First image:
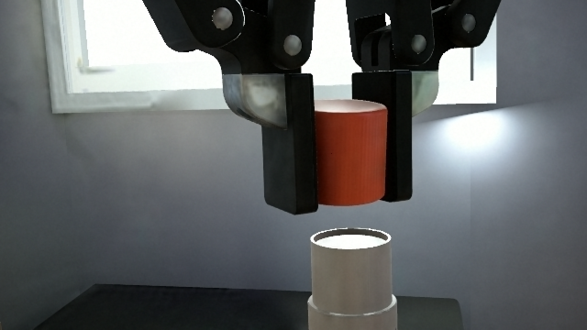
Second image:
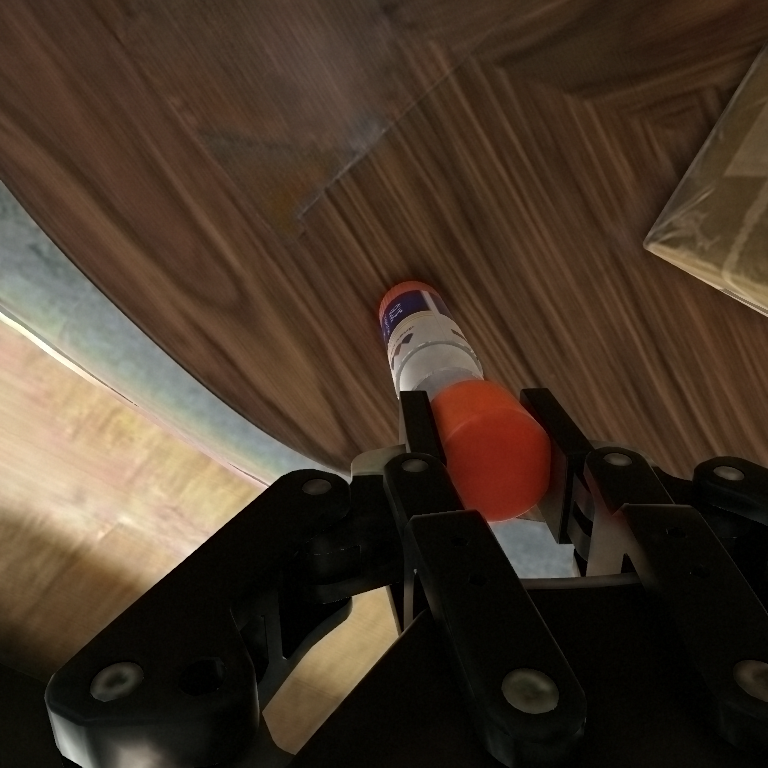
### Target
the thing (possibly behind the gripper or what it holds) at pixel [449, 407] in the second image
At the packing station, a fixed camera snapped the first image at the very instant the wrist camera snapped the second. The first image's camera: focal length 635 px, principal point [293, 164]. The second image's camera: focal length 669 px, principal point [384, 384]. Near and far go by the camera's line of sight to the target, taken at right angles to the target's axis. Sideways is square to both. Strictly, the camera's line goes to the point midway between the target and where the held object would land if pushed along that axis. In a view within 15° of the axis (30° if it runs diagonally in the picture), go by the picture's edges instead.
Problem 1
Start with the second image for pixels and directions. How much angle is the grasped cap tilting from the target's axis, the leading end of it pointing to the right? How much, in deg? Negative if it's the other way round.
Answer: -3
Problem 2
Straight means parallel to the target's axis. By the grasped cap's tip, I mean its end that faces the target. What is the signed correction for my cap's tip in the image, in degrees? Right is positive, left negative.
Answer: 3°
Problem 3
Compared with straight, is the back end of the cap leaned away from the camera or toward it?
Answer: Toward the camera
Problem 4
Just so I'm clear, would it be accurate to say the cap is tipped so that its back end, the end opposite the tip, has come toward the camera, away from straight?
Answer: Yes
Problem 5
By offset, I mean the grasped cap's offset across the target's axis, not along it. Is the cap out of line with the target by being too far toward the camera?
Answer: No
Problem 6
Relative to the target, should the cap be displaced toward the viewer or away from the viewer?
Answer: Toward the viewer
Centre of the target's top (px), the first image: [350, 237]
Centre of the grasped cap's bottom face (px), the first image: [338, 191]
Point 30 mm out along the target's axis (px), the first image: [347, 137]
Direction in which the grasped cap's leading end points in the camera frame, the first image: [-0.01, 0.97, 0.25]
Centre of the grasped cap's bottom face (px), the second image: [472, 430]
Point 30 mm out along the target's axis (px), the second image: [470, 459]
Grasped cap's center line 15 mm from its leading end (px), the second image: [485, 451]
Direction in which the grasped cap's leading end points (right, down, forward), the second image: [-0.08, -0.25, 0.96]
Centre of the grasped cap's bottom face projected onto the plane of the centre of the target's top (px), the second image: [462, 408]
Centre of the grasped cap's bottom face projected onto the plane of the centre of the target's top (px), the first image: [339, 239]
